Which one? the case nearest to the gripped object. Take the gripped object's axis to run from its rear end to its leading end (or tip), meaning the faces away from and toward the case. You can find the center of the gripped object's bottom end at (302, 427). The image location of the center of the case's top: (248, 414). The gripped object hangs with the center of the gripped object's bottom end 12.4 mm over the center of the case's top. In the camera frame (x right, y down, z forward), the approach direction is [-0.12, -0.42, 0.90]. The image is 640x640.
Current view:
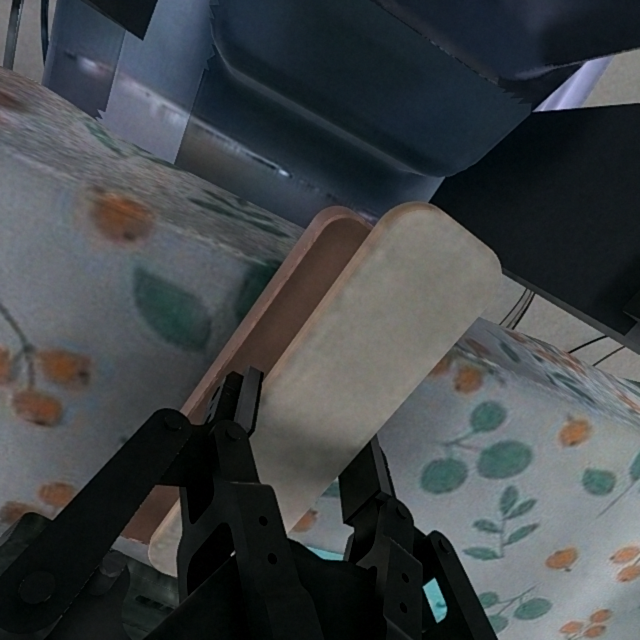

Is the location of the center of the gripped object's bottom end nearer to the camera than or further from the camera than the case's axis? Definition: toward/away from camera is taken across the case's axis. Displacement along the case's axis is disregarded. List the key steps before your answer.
Leading end at (302, 427), case at (248, 414)
Gap along the axis ≈ 12.4 mm
Pushed straight on, it lands at (300, 408)
Its miss has a component of 3.5 px nearer to the camera
Scale that way ≈ 1.81 px/mm
Offset = 3.5 / 1.81 = 1.9 mm
So: nearer

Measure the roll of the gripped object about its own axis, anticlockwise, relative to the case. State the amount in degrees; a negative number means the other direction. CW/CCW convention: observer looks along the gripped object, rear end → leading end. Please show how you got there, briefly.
Across its leading end, its midline runs from (248, 401) to (351, 449)
Matched to the case, that would run from (248, 400) to (350, 450)
So it's rolled about 1° anticlockwise
So: 1

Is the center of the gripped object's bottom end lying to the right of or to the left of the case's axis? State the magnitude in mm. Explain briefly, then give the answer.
Leading end at (302, 427), case at (248, 414)
Gap along the axis ≈ 12.4 mm
Pushed straight on, it lands at (300, 408)
Its miss has a component of 52.0 px to the right
Scale that way ≈ 2.26 px/mm
Offset = 52.0 / 2.26 = 23.0 mm
So: 23.0 mm right

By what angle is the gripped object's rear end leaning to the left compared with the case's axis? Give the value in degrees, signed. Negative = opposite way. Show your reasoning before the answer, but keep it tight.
Leading end at (302, 427)
10 mm back along its center line: (304, 443)
If it were straight, that would be at (304, 443)
The difference has a component of 0.1 px to the left
At about 2.51 px/mm, that's 0.1 / 2.51 = 0.0 mm
Its rear end leans asin(0.0 / 10) = 0° that way
So: 0
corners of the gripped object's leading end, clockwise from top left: (405, 182), (511, 265), (237, 581), (139, 552)
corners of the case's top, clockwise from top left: (338, 199), (429, 268), (188, 558), (103, 532)
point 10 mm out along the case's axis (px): (247, 430)
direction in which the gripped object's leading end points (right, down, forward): [-0.12, -0.42, 0.90]
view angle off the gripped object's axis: 40°
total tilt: 0°
